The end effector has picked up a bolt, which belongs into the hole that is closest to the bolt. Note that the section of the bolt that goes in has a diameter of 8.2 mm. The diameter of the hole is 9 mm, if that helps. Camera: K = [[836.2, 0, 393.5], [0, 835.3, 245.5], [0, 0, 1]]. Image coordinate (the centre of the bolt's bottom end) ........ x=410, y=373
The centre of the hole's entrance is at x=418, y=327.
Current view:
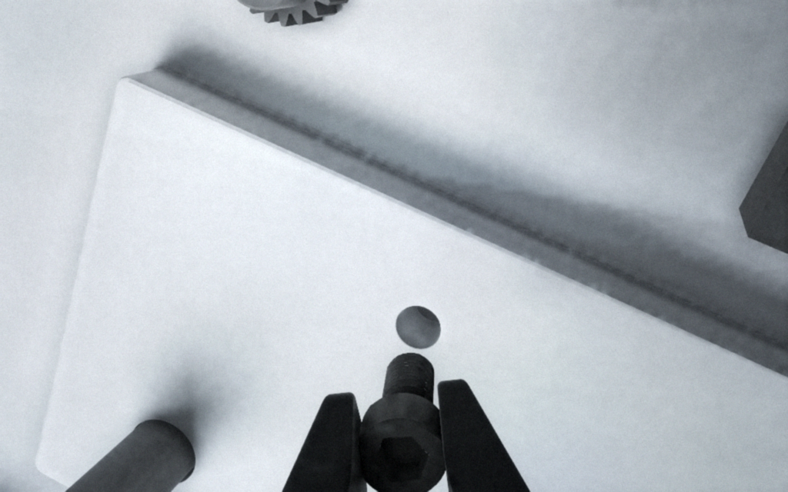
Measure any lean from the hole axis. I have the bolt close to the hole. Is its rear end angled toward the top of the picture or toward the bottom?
Top
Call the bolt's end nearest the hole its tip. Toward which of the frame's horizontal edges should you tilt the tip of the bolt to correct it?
Toward the top edge
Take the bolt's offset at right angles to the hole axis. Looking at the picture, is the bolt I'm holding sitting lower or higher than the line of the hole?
higher
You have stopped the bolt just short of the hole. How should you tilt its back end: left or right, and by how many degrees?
Left, 13°
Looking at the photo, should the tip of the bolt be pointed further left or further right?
It should be pointed further right.
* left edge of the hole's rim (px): x=396, y=324
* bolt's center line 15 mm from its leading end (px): x=406, y=414
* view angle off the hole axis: 28 deg
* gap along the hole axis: 22.4 mm
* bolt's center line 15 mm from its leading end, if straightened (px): x=384, y=416
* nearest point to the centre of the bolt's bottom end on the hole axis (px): x=384, y=379
